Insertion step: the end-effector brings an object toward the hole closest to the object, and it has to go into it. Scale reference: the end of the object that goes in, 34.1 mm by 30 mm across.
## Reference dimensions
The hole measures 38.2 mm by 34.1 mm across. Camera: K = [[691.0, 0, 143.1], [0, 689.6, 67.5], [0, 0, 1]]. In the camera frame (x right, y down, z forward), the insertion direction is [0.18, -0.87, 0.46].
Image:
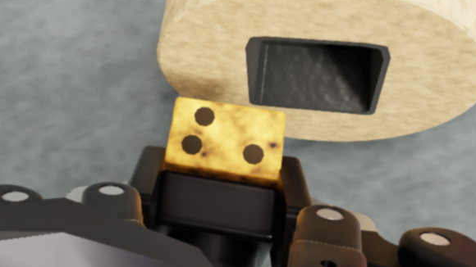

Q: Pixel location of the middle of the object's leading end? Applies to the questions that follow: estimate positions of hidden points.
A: (226, 128)
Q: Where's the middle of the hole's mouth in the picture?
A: (313, 78)
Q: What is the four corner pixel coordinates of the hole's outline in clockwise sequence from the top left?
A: (250, 38), (386, 48), (369, 112), (254, 102)
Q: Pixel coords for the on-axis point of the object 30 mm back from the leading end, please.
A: (212, 236)
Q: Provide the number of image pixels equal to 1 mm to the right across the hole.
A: 3.7
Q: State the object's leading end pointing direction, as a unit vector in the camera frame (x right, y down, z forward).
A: [0.18, -0.87, 0.46]
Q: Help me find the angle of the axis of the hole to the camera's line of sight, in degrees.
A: 62°
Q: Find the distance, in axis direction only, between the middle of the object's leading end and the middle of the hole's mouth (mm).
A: 19 mm
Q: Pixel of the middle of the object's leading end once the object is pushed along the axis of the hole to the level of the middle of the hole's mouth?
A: (235, 67)
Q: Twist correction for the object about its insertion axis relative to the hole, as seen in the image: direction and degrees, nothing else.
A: counterclockwise 7°
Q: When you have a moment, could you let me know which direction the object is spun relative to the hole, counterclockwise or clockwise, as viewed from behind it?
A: Clockwise
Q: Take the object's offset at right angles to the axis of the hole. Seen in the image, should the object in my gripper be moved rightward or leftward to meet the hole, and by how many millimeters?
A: Rightward, 22 mm
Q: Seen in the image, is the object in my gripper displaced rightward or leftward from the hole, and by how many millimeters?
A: Leftward, 22 mm
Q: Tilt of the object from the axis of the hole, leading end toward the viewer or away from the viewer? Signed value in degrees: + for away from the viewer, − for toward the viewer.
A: 0
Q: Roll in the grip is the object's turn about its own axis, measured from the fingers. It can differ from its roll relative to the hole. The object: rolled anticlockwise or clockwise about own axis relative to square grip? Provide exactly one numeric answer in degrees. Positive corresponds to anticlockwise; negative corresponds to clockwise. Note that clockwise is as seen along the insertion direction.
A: 0
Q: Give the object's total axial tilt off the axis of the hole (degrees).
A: 0°
